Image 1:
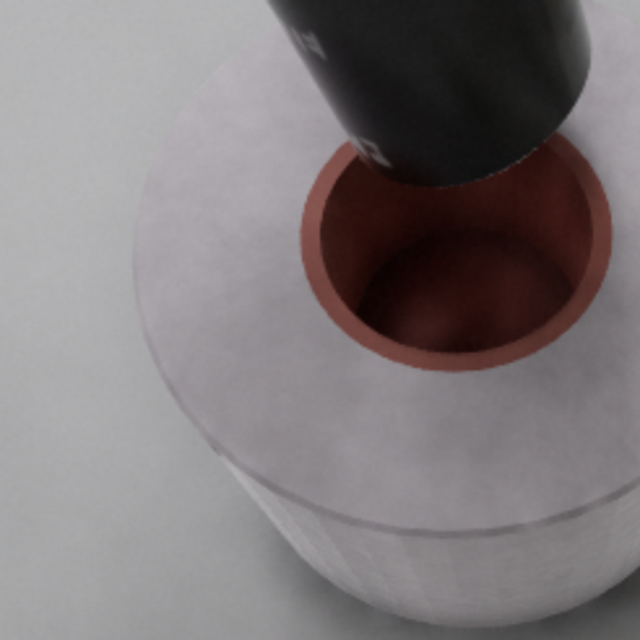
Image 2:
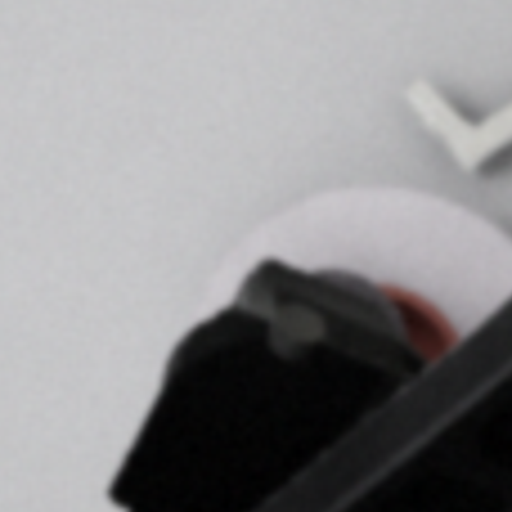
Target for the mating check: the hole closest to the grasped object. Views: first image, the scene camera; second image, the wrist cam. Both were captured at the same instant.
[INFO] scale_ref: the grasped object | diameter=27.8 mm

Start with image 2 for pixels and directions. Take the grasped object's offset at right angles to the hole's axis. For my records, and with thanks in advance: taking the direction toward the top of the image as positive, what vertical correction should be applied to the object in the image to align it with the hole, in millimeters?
-7.7 mm

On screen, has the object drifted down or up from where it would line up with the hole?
Up

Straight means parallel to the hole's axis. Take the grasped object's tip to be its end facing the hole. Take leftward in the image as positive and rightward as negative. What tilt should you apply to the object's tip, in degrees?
13.9°

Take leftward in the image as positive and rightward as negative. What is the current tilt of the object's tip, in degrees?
-13.9°

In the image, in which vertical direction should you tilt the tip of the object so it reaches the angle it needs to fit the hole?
Down

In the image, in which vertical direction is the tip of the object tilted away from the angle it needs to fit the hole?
Up

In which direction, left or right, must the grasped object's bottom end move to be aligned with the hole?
Right
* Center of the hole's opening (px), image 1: (456, 230)
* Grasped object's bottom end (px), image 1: (469, 89)
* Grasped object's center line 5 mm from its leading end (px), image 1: (452, 49)
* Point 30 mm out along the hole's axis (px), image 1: (427, 5)
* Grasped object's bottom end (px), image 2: (337, 341)
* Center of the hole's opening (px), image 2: (373, 377)
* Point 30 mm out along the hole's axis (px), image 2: (361, 394)
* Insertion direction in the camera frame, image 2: [0.18, 0.02, 0.98]
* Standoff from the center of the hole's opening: 10.9 mm
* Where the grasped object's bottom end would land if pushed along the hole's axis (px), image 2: (342, 337)
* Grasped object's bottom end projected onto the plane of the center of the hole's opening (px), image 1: (475, 162)

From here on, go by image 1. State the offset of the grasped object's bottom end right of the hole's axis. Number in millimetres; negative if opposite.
3.1
